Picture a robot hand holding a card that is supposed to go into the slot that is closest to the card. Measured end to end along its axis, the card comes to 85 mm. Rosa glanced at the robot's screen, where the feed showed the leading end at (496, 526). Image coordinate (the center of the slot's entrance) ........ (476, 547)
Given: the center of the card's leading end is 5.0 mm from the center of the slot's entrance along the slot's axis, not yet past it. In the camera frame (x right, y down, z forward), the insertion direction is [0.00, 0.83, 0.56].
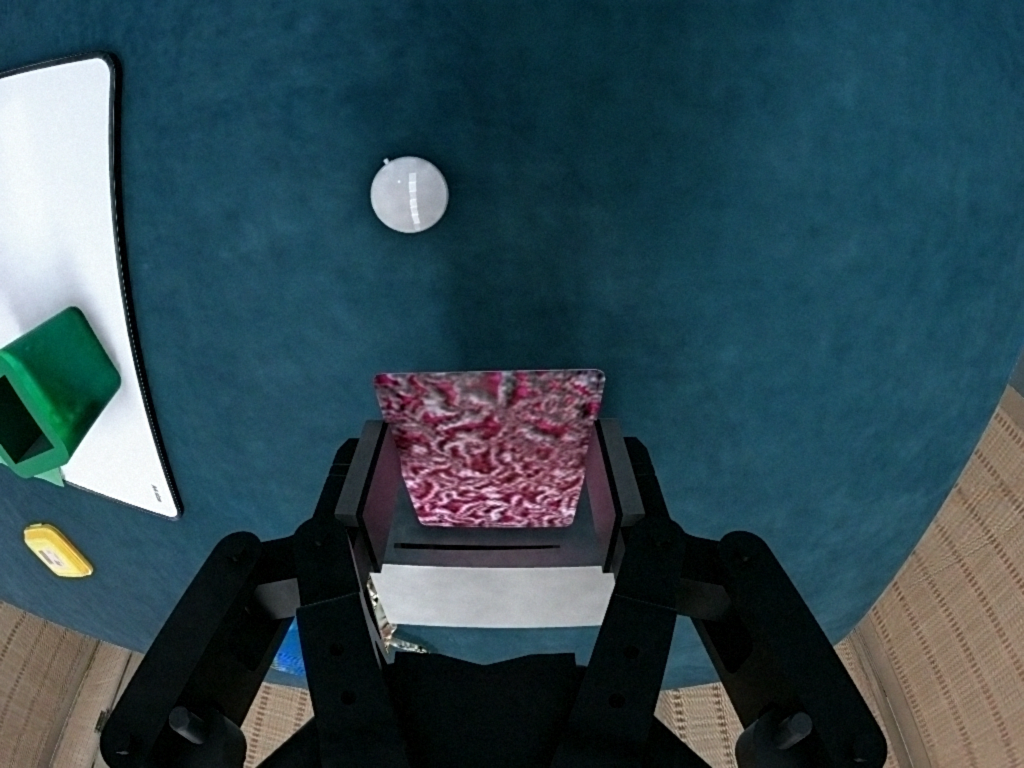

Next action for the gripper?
Swing the card's tail end 15° away from the viewer, pivoting on its leading end. Move the card 7.9 mm to the left and 5.7 mm toward the viewer. Then push it straight in.
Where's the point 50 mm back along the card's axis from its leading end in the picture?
(492, 454)
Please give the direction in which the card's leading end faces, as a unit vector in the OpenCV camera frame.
[0.00, 0.66, 0.75]
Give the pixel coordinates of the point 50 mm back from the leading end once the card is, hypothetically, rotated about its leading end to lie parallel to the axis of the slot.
(492, 421)
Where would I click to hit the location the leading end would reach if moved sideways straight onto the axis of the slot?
(475, 539)
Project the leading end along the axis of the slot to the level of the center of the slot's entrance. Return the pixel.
(496, 535)
